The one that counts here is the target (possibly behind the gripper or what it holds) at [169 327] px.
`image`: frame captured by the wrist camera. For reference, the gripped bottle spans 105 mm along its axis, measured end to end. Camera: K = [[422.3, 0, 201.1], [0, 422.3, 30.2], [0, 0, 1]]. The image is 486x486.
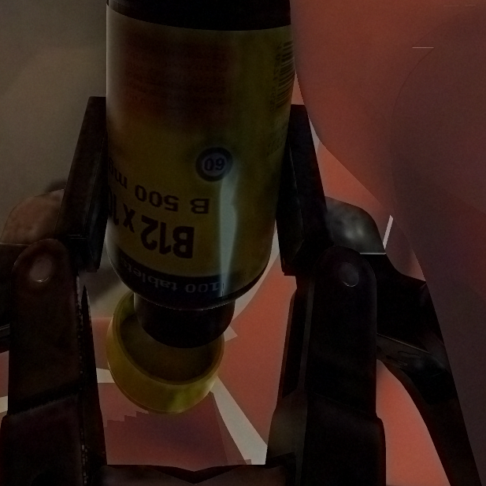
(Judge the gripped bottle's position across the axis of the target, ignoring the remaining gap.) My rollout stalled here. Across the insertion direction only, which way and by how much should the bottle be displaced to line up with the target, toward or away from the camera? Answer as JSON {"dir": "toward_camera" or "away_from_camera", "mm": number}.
{"dir": "away_from_camera", "mm": 10}
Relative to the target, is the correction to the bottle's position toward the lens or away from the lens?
Away from the lens
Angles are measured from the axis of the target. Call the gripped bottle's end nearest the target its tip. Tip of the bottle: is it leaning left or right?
Right.
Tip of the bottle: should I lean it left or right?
Left.
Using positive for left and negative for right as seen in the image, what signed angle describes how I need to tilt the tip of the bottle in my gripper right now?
12°
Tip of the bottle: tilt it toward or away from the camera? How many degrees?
Toward, 6°
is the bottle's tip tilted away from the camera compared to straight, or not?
yes
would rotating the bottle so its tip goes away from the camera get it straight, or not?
no
